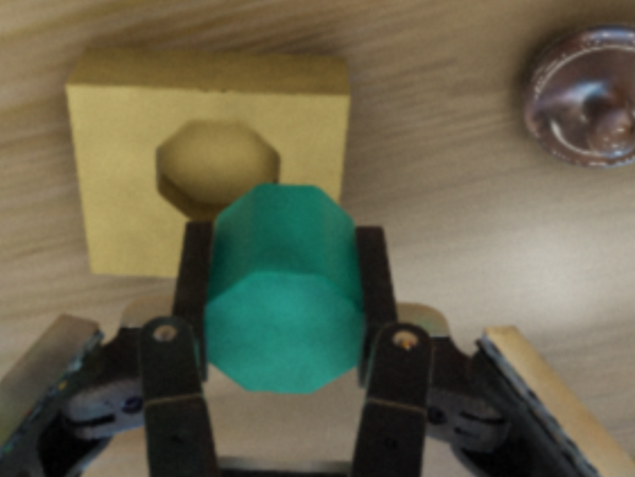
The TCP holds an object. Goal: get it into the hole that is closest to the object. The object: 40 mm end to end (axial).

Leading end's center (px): (283,241)
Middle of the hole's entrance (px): (217,174)
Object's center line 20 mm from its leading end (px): (283,285)
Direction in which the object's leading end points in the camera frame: [0.04, -0.56, 0.83]
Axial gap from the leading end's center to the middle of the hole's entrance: 33.8 mm
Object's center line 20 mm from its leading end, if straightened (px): (282,288)
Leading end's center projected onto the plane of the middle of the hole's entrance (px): (286,176)
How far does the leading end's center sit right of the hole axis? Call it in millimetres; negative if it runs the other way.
21.4
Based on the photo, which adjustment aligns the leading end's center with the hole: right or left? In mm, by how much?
21.4 mm left
